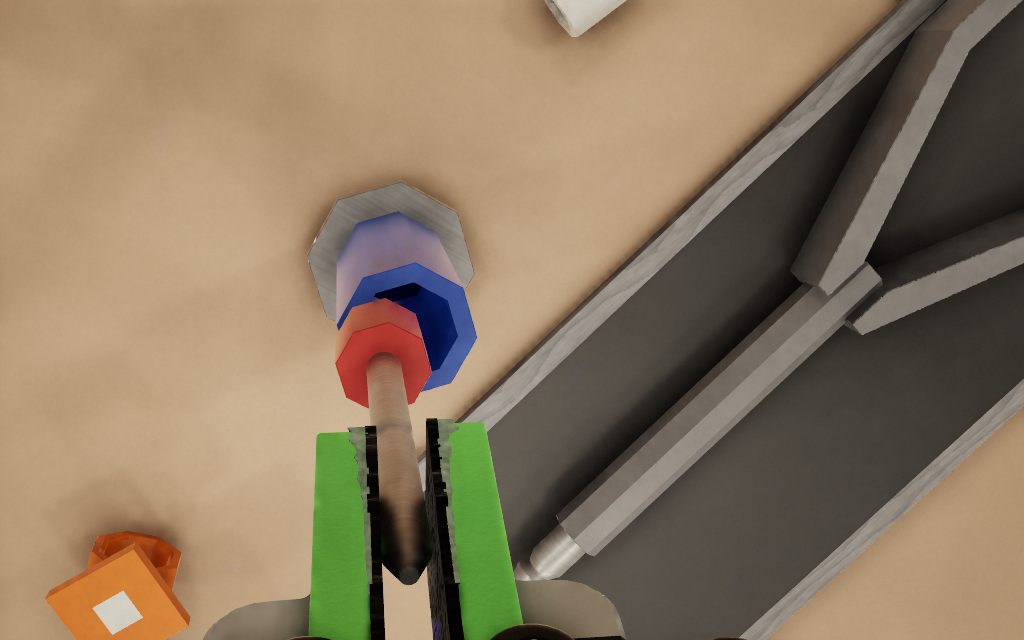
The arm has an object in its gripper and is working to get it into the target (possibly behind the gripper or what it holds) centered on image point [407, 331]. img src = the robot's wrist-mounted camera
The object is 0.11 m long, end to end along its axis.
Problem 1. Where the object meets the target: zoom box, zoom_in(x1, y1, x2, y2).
zoom_in(230, 190, 540, 500)
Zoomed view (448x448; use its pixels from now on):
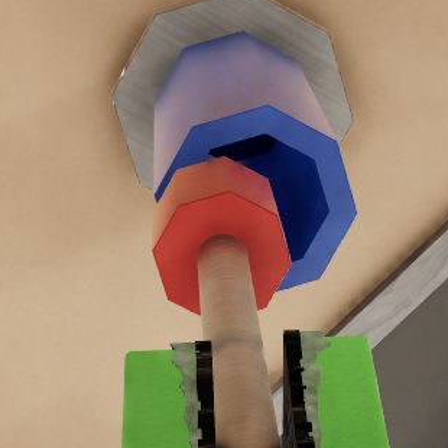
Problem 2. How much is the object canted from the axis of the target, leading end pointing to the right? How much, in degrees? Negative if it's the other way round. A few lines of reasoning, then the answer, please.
Leading end at [217, 217]
50 mm back along its center line: [230, 327]
If it were straight, that would be at [232, 324]
The difference has a component of 1.8 px to the left
At about 8.26 px/mm, that's 1.8 / 8.26 = 0.2 mm
Its tail end leans asin(0.2 / 50) = 0° that way
Answer: 0
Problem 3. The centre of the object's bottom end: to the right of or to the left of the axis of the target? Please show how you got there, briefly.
Leading end at [217, 217], target at [257, 204]
Gap along the axis ≈ 10.6 mm
Pushed straight in, it lands at [215, 200]
Its miss has a component of 41.8 px to the left
Scale that way ≈ 6.36 px/mm
Offset = 41.8 / 6.36 = 6.6 mm
Answer: Left
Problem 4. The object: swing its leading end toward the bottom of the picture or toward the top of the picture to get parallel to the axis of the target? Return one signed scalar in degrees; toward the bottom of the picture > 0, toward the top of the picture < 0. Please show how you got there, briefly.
Leading end at [217, 217]
50 mm back along its center line: [230, 327]
If it were straight, that would be at [232, 324]
The difference has a component of 3.2 px toward the bottom of the picture
At about 7.79 px/mm, that's 3.2 / 7.79 = 0.4 mm
Its tail end leans asin(0.4 / 50) = 0° that way
Answer: 0
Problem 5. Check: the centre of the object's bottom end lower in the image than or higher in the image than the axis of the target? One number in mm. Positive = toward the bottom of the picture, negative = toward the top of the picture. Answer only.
-1.0
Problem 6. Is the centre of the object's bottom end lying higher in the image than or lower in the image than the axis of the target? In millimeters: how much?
Higher, 1.0 mm
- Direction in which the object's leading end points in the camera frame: [-0.14, -0.25, 0.96]
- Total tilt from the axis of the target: 1°
